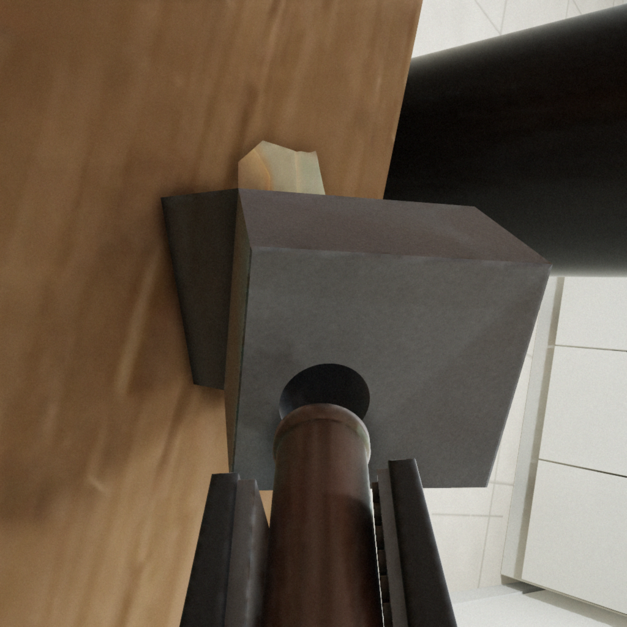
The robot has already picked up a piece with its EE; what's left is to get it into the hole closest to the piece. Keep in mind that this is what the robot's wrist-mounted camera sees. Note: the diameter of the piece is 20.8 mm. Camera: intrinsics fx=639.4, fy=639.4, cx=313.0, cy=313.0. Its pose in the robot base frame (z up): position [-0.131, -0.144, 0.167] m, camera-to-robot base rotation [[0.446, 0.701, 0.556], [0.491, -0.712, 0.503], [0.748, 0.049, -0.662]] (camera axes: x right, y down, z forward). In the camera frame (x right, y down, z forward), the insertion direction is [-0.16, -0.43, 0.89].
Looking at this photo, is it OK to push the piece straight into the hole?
No. Swing the piece's tail end 10 degrees right, pivoting on its leading end. Shift the piece 3.1 mm right. Then push it straight in.

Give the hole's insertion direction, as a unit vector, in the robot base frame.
[0.12, 0.68, -0.73]

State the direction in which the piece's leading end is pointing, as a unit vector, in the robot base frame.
[0.18, 0.78, -0.60]

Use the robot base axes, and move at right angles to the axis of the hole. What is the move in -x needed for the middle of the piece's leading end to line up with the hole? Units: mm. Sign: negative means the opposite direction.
-1.0

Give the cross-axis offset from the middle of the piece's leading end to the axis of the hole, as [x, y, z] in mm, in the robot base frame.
[1.0, 2.1, 2.1]
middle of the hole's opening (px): [324, 403]
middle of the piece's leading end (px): [321, 441]
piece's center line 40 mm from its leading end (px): [321, 597]
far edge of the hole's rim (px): [335, 438]
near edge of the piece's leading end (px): [310, 402]
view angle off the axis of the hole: 35 degrees
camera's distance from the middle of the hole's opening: 15.3 cm
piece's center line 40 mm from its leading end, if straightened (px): [363, 591]
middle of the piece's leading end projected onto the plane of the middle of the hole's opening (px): [311, 406]
